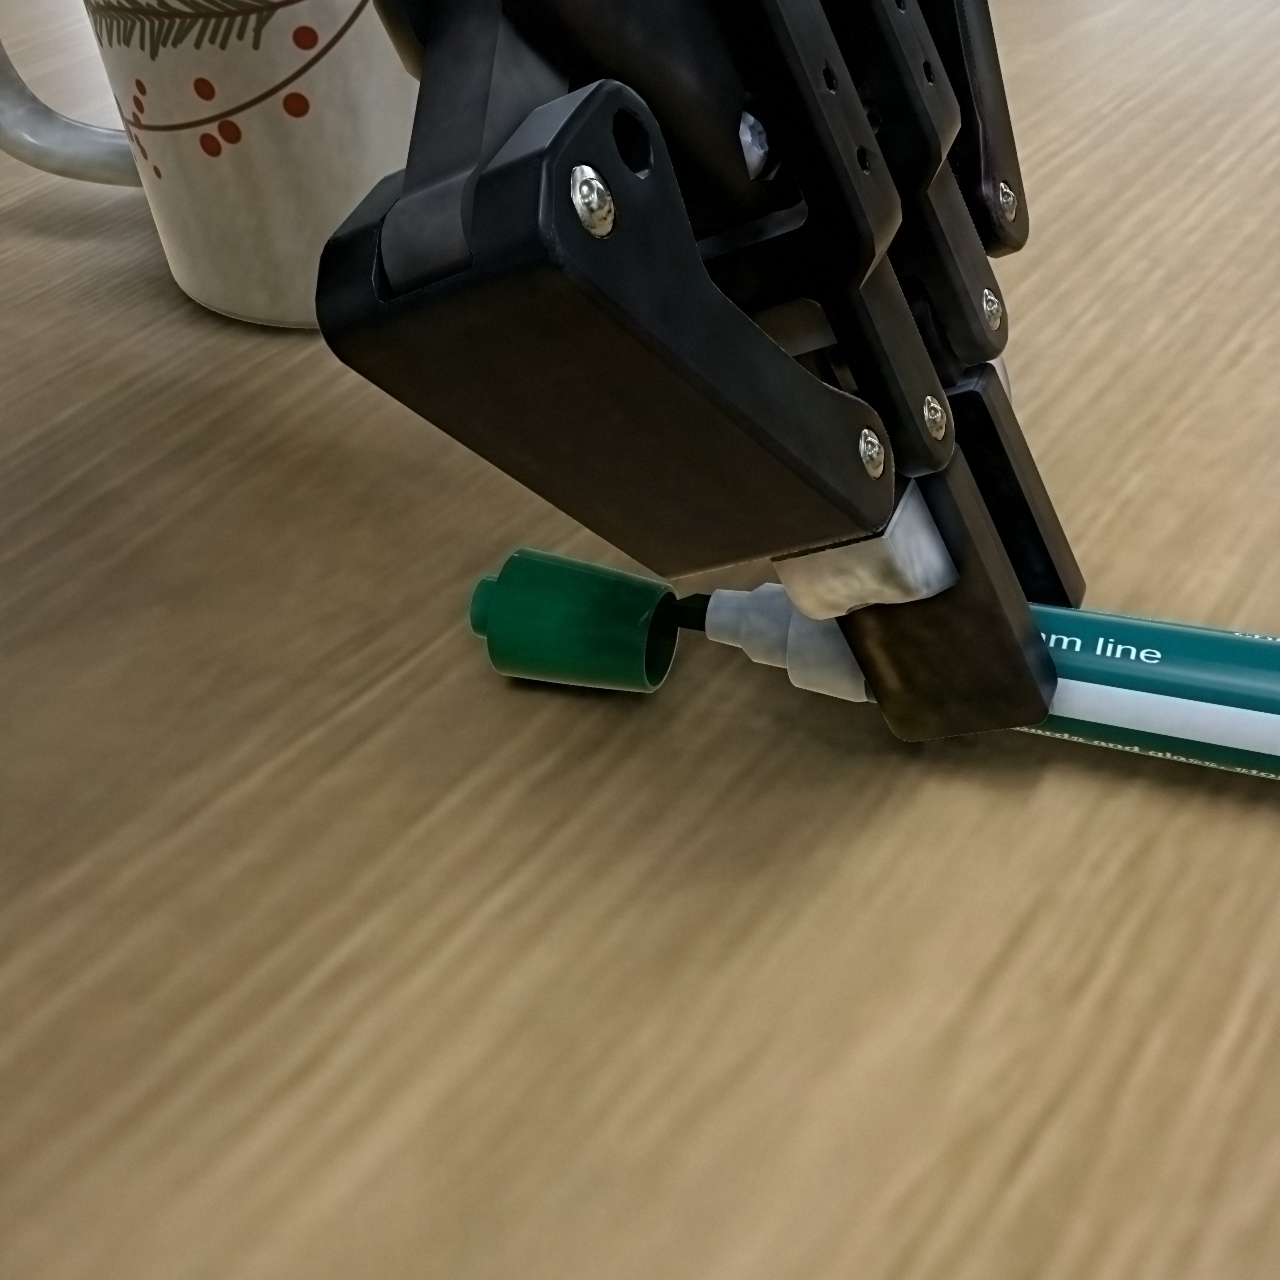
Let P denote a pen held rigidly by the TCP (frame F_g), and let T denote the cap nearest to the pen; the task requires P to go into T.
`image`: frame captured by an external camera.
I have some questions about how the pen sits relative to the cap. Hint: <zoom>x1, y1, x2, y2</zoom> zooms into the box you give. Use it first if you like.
<zoom>630, 450, 930, 750</zoom>
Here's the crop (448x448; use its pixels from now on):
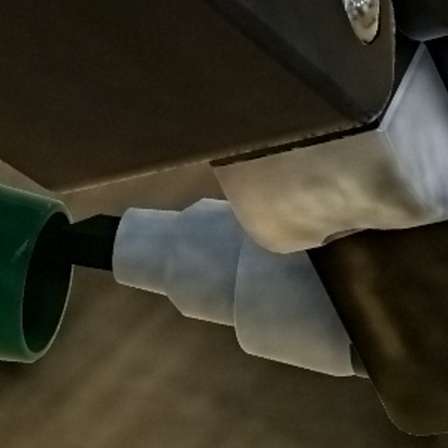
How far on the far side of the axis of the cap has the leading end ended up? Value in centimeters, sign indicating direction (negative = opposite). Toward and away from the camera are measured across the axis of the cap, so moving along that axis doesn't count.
0.16
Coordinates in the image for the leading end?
(62, 239)
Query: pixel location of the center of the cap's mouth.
(47, 282)
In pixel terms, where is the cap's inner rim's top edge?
(60, 211)
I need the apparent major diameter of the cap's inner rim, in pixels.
143
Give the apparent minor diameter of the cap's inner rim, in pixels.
43
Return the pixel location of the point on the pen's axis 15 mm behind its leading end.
(212, 264)
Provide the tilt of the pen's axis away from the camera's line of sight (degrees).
71
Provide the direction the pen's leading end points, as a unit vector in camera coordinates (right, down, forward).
[-0.93, -0.16, 0.33]
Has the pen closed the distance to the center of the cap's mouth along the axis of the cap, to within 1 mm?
yes
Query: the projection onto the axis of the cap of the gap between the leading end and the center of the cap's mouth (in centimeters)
0.02
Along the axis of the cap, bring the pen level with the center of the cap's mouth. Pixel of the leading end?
(60, 239)
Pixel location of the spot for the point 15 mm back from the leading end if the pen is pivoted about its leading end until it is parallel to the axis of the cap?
(213, 266)
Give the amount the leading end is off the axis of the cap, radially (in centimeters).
0.45
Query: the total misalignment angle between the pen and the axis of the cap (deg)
1
